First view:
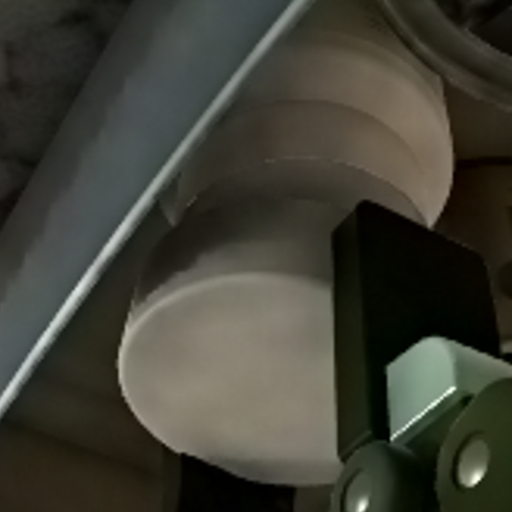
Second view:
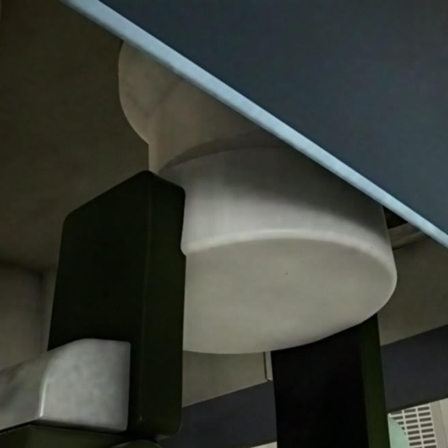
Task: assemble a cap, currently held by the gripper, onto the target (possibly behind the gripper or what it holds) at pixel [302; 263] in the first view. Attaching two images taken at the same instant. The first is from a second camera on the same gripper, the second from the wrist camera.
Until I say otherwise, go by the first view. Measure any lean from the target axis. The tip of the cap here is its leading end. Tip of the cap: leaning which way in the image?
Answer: Right
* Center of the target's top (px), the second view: [260, 193]
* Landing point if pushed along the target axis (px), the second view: [249, 187]
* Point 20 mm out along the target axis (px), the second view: [270, 291]
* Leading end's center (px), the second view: [252, 226]
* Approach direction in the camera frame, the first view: [0.06, -0.77, 0.64]
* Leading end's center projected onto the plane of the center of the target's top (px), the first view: [290, 276]
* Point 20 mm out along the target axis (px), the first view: [301, 361]
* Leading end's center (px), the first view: [289, 315]
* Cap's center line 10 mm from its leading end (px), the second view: [257, 276]
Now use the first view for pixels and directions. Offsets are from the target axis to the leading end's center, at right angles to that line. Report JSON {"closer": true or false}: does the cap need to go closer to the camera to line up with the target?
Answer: {"closer": true}
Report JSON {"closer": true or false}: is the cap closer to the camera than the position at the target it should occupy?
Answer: {"closer": false}
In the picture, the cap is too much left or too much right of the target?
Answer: Too much left
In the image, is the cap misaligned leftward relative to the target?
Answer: Yes
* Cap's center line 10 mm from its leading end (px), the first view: [283, 365]
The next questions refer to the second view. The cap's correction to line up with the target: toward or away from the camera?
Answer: Away
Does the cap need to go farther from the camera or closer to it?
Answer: Farther from the camera, by 2.8 mm.
